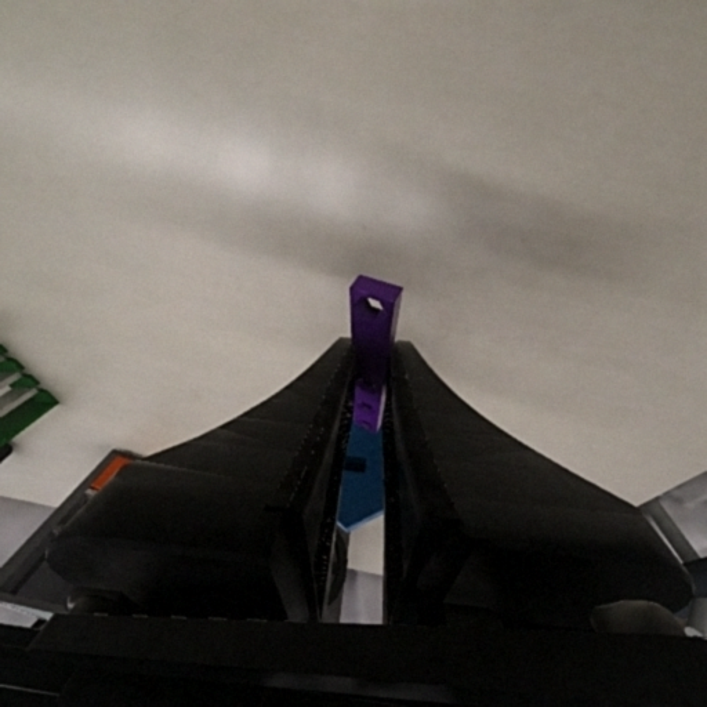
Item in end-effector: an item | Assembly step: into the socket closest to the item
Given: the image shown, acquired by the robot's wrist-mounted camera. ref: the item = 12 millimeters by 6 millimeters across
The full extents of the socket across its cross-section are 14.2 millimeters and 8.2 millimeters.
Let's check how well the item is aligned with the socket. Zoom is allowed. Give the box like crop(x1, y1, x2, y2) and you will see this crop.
crop(300, 360, 440, 500)
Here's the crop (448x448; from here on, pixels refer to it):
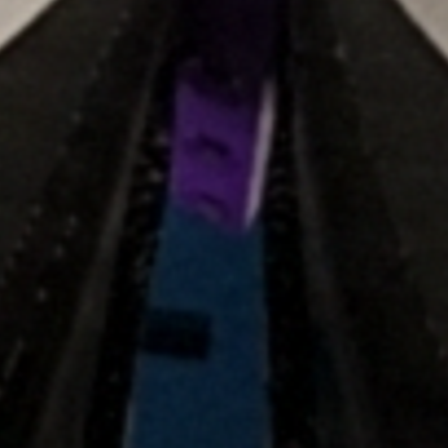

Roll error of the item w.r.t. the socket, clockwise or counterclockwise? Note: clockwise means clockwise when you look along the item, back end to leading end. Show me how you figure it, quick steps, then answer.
Across its leading end, its midline runs from (181, 187) to (251, 221)
Matched to the socket, that would run from (177, 200) to (254, 208)
So it's rolled about 20° clockwise
So: Clockwise

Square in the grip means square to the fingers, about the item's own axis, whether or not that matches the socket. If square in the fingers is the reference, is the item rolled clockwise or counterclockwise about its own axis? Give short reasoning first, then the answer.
Across its leading end, its midline runs from (181, 187) to (251, 221)
Square in the fingers, that would run from (177, 201) to (254, 207)
So it's rolled about 22° clockwise
So: Clockwise

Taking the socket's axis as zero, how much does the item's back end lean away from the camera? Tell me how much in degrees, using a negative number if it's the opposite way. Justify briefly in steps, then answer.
Leading end at (216, 204)
50 mm back along its center line: (227, 22)
If it were straight, that would be at (219, 12)
The difference has a component of 11.0 px towards the camera
At about 7.46 px/mm, that's 11.0 / 7.46 = 1.5 mm
Its back end leans asin(1.5 / 50) = 2° that way, so its leading end points away from the camera
So: -2

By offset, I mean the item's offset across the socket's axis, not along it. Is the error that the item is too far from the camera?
Yes

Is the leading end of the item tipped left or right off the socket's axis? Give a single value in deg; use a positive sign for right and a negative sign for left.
-1

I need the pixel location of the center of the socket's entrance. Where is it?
(170, 332)

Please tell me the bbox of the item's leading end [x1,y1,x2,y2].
[173, 171, 259, 238]

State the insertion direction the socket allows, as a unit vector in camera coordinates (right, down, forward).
[0.03, 0.63, 0.78]

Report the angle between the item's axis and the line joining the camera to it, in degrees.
22°

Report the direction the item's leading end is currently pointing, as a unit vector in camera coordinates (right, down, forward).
[0.02, 0.60, 0.80]

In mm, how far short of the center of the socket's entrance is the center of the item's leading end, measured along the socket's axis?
Hard to tell at this size: about 26 to 43 mm. A closer look would help.

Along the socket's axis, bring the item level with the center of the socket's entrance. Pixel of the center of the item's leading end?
(214, 280)

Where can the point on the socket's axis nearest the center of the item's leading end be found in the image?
(162, 263)

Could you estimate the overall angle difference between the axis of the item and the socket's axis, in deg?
2°
